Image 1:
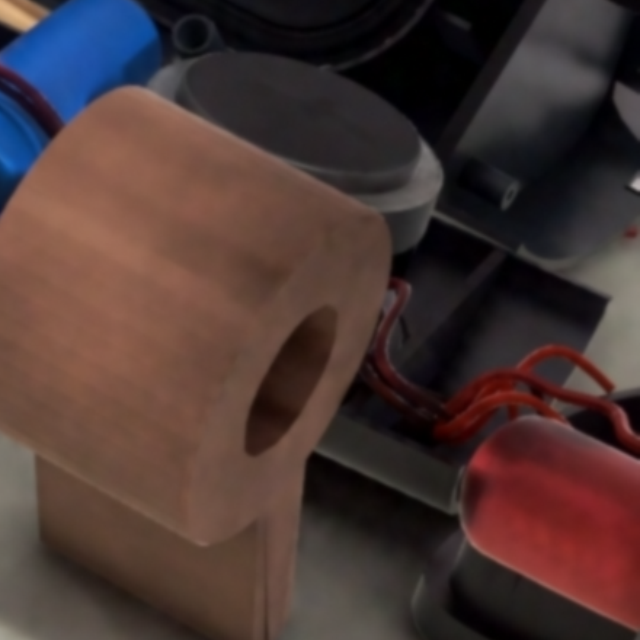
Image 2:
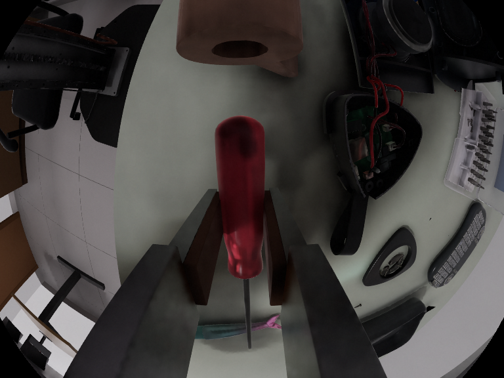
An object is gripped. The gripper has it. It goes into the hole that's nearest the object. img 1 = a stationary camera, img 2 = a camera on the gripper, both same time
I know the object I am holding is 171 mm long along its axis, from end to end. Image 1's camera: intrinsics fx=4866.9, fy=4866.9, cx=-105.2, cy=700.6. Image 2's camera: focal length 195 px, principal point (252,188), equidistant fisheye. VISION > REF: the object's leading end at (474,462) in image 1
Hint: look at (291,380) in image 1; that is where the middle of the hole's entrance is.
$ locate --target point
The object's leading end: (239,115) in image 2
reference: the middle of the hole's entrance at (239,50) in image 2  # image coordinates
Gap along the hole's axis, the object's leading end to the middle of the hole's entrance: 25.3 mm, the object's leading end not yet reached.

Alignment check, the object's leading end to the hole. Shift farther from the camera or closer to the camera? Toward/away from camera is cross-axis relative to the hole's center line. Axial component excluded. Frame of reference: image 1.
Farther
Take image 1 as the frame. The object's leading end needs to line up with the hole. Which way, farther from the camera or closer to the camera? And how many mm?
Farther, 1 mm
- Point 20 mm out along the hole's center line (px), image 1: (431,457)
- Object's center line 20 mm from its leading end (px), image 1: (620,540)
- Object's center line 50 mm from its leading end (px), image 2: (243,237)
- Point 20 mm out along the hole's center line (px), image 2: (240,101)
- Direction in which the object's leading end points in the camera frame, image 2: [-0.02, -0.94, -0.35]
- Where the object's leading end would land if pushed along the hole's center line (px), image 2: (238,48)
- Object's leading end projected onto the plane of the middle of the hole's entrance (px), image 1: (295,365)
